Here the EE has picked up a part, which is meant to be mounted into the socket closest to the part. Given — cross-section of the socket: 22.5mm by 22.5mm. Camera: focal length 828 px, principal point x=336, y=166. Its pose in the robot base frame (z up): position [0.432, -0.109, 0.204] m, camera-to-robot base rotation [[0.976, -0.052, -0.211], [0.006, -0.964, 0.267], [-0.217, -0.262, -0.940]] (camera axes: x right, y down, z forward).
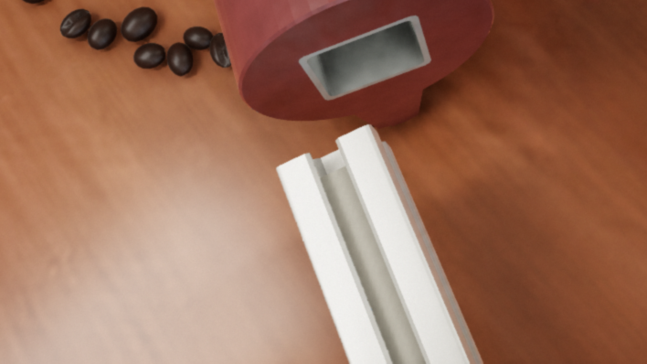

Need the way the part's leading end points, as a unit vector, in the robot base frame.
[-0.37, 0.93, 0.02]
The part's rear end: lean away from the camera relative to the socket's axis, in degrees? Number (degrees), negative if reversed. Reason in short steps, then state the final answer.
If it were straight, the part would be seen about 71° from end-on
It's seen about 72° from end-on
Its rear end leans 72 - 71 = 1° away from the camera, so its leading end points toward the camera
So: 1
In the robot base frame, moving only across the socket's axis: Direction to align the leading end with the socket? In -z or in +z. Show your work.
Move right ≈ 12.8 mm, along [0.95, 0.29, -0.09]
Move away from the camera ≈ -3.8 mm, along [-0.08, -0.03, -1.00]
z: 12.8 × -0.09 + -3.8 × -1.0 = 2.6 mm
So: +z
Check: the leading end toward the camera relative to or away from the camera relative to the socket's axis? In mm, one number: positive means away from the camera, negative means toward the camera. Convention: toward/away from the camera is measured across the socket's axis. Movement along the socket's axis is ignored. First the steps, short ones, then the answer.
Leading end at x=335, y=158, socket at x=368, y=61
Gap along the axis ≈ 17.1 mm
Pushed straight in, it lands at x=313, y=86
Its miss has a component of 7.4 px away from the camera
Scale that way ≈ 1.95 px/mm
Offset = 7.4 / 1.95 = 3.8 mm
So: 3.8
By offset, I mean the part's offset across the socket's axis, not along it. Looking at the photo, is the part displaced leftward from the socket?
Yes
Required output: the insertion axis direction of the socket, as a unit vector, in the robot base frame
[-0.29, 0.96, 0.00]
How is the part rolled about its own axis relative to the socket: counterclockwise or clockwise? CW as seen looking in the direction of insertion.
counterclockwise
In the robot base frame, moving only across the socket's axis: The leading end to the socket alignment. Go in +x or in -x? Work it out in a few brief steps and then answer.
Move right ≈ 12.8 mm, along [0.95, 0.29, -0.09]
Move away from the camera ≈ -3.8 mm, along [-0.08, -0.03, -1.00]
x: 12.8 × 0.95 + -3.8 × -0.08 = 12.5 mm
So: +x
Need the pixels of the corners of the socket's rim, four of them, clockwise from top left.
x=304, y=59, x=411, y=19, x=425, y=62, x=330, y=97
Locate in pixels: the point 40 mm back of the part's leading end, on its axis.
x=408, y=339
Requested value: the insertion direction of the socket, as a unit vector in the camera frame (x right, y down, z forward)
[-0.28, -0.91, 0.32]
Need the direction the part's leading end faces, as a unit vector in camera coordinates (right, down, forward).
[-0.36, -0.88, 0.31]
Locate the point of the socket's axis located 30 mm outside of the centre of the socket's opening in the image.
x=412, y=191
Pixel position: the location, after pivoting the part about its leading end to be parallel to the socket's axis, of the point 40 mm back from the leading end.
x=393, y=344
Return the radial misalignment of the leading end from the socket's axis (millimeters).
13.3 mm
